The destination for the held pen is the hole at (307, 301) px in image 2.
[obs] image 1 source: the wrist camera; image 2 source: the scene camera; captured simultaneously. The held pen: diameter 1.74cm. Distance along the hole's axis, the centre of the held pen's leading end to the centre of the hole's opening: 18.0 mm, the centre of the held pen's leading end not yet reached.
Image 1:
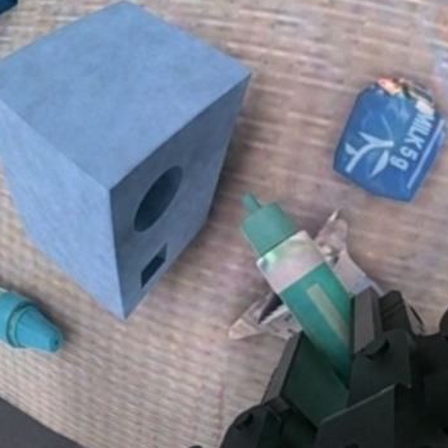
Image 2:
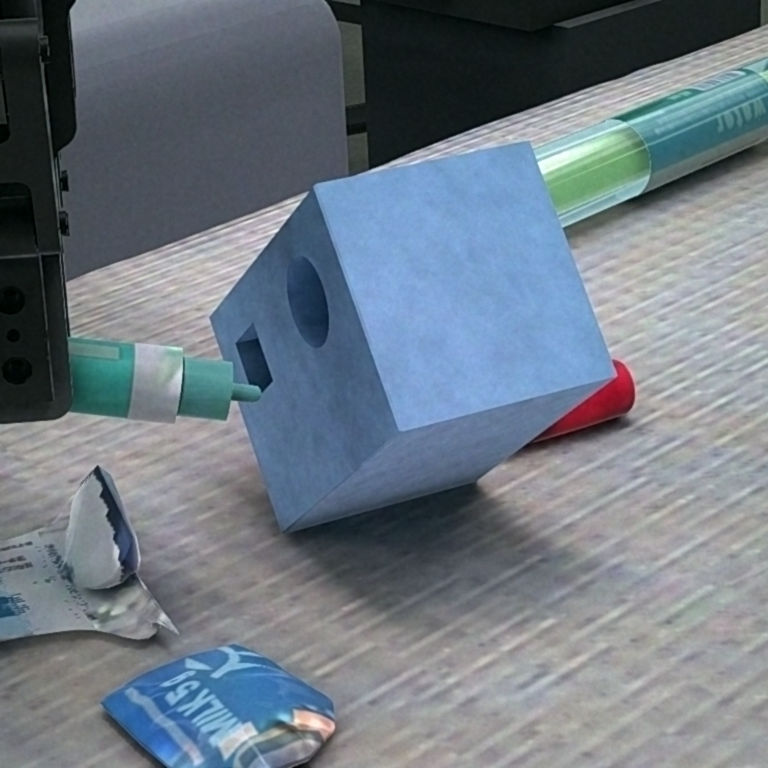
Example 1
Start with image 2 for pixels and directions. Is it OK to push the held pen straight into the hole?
No. Swing the held pen's back end 19° down in the image and 14° closer to the camera, pivoting on its leading end. Shift the held pen 18.4 mm up in the image and 4.1 mm farther from the camera. Then push it straight in.
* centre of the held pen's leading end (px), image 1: [245, 194]
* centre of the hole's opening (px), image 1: [158, 199]
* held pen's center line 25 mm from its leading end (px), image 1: [292, 263]
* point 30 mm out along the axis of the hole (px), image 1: [247, 260]
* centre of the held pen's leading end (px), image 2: [261, 395]
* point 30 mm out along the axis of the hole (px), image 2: [188, 328]
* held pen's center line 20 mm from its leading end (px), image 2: [174, 385]
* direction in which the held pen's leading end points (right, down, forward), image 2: [0.98, 0.11, 0.19]
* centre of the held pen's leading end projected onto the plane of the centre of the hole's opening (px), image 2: [332, 377]
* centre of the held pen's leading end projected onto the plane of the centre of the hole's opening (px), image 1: [197, 162]
